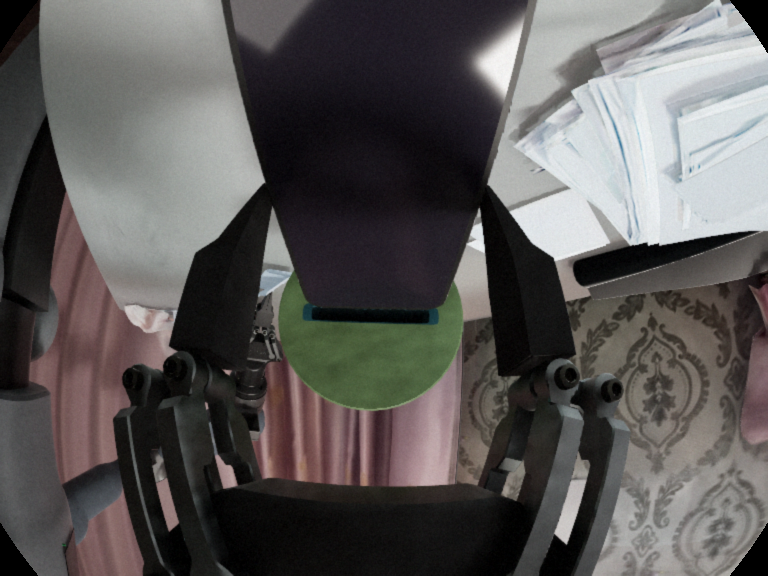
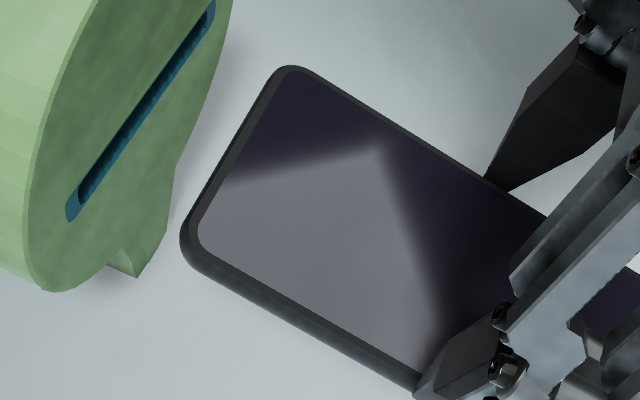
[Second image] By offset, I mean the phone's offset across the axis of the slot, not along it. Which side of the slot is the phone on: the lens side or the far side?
the lens side
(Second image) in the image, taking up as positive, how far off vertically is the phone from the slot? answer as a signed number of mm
-2.5 mm
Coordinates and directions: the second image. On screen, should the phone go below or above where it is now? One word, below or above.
above
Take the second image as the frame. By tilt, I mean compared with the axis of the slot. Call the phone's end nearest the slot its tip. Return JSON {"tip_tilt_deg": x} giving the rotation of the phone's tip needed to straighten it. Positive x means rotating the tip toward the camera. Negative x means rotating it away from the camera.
{"tip_tilt_deg": -12}
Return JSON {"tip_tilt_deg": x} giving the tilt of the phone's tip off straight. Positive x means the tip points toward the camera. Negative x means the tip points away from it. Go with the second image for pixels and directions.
{"tip_tilt_deg": 12}
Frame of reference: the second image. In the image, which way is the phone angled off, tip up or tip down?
Tip up
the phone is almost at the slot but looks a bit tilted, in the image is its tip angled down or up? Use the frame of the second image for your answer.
its tip is angled up.
